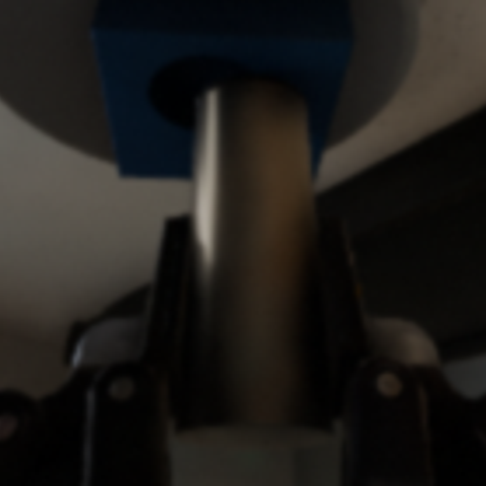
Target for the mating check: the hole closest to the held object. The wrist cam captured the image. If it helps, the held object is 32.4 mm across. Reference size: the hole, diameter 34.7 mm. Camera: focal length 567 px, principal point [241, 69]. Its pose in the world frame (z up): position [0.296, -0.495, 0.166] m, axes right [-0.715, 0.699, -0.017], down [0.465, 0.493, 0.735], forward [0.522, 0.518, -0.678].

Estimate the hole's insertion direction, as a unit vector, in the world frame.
[0.00, 0.00, -1.00]
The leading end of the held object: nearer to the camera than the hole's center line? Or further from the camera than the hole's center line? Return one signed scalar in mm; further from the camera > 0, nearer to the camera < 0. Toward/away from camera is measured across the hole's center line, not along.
3
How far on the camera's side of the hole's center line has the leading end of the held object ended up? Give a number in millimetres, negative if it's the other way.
-3
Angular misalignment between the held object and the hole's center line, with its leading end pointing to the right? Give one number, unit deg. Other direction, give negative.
-1
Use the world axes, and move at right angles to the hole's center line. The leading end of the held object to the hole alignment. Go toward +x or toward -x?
+x
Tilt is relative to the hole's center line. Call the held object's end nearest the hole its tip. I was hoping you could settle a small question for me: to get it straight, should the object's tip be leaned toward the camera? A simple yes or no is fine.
No
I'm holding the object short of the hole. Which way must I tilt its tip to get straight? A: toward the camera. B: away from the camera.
B
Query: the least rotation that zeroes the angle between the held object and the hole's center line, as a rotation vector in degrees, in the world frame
[2, -1, 0]
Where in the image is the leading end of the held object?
[251, 109]
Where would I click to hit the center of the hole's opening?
[208, 97]
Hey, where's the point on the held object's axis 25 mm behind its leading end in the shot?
[251, 185]
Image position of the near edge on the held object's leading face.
[254, 73]
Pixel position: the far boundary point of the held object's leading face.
[248, 140]
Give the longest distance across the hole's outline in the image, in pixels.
120 px
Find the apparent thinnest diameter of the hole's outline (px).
77 px
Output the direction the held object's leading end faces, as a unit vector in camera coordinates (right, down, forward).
[0.00, -0.76, 0.65]
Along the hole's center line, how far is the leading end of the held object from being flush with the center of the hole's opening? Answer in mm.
2 mm
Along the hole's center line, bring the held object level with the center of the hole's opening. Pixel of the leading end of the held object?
[251, 105]
